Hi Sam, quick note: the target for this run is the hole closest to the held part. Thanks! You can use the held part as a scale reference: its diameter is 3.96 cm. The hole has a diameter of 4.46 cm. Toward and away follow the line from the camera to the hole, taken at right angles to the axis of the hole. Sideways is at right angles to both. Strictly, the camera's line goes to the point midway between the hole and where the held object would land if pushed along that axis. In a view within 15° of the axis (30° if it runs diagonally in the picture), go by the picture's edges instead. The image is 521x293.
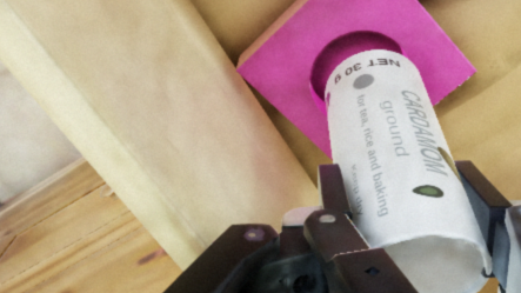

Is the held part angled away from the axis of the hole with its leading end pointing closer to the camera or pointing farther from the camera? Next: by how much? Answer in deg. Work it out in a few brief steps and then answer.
If it were straight, the held part would be seen about 23° from end-on
It's seen about 37° from end-on
Its tail end leans 37 - 23 = 14° farther from the camera, so its leading end points closer to the camera
So: 14° closer
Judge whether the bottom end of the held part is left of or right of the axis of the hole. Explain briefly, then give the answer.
Leading end at (372,89), hole at (360,80)
Gap along the axis ≈ 13.0 mm
Pushed straight in, it lands at (367,78)
Its miss has a component of 7.5 px right
Scale that way ≈ 2.32 px/mm
Offset = 7.5 / 2.32 = 3.2 mm
So: Right
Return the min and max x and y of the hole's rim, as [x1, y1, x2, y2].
[309, 30, 411, 126]
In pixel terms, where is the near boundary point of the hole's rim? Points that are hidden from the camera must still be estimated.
(342,34)
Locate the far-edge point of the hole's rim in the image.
(377,122)
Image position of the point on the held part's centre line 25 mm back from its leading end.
(382,128)
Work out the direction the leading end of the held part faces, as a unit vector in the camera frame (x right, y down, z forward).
[-0.03, -0.64, 0.76]
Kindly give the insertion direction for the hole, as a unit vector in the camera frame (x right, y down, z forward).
[-0.01, -0.44, 0.90]
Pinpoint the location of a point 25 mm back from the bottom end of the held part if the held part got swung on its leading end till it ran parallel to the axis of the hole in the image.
(382,114)
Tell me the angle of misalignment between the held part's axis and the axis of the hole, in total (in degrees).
14
